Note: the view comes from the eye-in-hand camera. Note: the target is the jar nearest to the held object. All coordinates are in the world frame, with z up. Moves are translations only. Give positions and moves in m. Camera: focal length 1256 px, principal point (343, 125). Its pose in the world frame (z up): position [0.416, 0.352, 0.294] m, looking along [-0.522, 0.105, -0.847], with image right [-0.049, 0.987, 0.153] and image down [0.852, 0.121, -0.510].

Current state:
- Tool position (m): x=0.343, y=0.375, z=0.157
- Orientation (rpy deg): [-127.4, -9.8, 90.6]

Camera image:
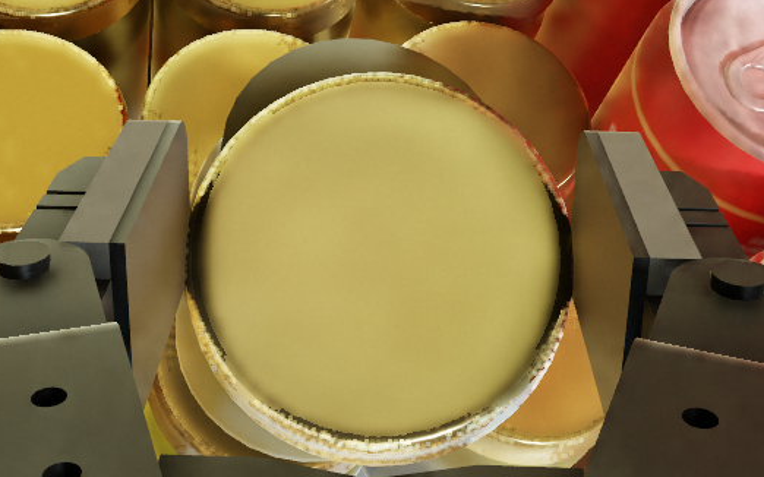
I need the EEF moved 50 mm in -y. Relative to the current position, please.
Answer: x=0.000, y=-0.050, z=0.000
